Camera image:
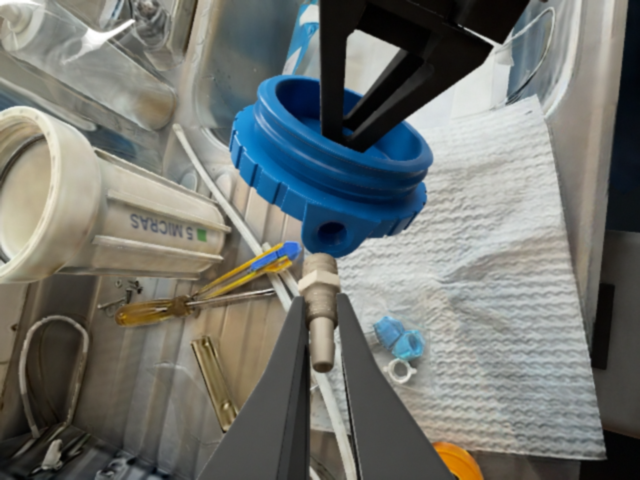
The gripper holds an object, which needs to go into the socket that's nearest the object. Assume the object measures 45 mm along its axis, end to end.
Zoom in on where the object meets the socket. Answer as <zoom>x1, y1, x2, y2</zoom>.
<zoom>190, 150, 450, 410</zoom>
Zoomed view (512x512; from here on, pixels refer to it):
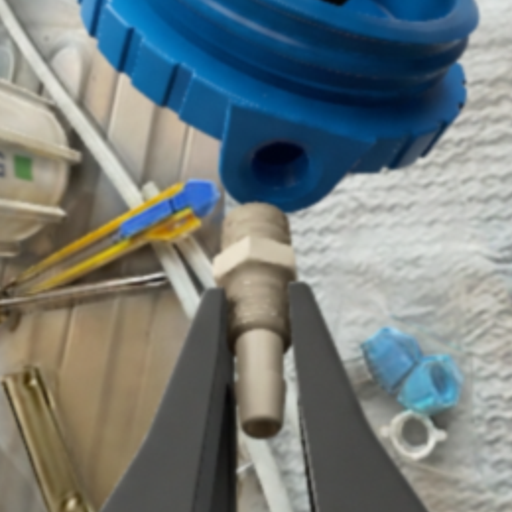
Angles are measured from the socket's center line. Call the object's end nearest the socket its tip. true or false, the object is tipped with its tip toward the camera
false
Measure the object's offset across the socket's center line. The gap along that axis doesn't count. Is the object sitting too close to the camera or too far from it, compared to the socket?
Too close
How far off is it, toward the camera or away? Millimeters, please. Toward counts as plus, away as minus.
+6 mm
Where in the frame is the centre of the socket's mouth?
[280, 171]
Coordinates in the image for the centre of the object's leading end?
[255, 226]
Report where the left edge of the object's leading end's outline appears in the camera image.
[221, 228]
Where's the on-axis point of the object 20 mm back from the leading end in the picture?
[258, 302]
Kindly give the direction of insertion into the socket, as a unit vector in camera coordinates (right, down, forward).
[-0.03, -0.66, 0.75]
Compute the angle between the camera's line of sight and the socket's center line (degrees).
41°
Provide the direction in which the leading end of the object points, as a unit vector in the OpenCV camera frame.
[-0.02, -0.60, 0.80]
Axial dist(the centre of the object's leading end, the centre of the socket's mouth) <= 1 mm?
No
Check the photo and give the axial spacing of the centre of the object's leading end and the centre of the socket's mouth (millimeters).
22 mm
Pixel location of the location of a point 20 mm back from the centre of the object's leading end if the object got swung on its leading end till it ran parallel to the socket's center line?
[259, 308]
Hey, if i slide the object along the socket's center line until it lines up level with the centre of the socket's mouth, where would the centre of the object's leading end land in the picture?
[252, 154]
